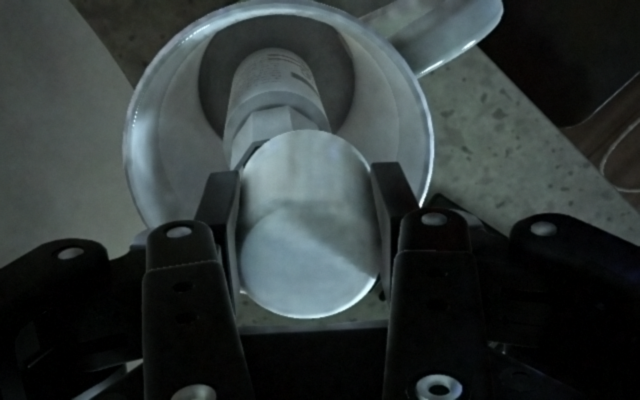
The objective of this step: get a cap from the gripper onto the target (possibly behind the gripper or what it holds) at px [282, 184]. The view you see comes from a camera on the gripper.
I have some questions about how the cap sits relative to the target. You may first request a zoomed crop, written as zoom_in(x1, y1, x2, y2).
zoom_in(210, 50, 480, 320)
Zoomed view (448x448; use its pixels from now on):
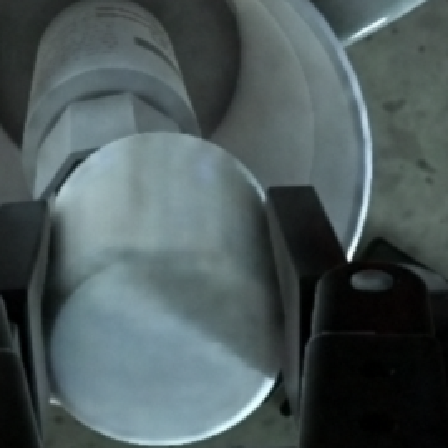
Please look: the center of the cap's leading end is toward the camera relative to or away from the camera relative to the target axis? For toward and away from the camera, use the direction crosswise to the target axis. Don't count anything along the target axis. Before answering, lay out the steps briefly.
Leading end at [160, 229], target at [120, 222]
Gap along the axis ≈ 10.7 mm
Pushed straight on, it lands at [156, 206]
Its miss has a component of 10.3 px toward the camera
Scale that way ≈ 5.7 px/mm
Offset = 10.3 / 5.7 = 1.8 mm
So: Toward
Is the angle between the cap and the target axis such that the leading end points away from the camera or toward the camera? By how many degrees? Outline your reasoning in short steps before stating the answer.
If it were straight, the cap would be seen about 21° from end-on
It's seen about 27° from end-on
Its tail end leans 27 - 21 = 6° away from the camera, so its leading end points toward the camera
So: Toward, 6°
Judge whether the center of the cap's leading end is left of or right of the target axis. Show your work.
Leading end at [160, 229], target at [120, 222]
Gap along the axis ≈ 10.7 mm
Pushed straight on, it lands at [156, 206]
Its miss has a component of 38.1 px right
Scale that way ≈ 6.07 px/mm
Offset = 38.1 / 6.07 = 6.3 mm
So: Right
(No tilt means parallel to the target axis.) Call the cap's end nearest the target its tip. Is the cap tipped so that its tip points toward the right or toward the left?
Its tip points toward the right.
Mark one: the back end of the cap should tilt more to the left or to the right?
right
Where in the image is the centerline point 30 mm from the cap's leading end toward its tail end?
[163, 332]
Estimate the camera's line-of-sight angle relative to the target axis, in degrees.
20°
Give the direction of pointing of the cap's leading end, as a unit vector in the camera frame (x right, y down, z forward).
[-0.03, -0.48, 0.88]
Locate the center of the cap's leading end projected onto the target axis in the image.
[122, 246]
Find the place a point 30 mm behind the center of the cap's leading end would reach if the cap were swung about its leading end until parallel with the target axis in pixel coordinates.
[177, 308]
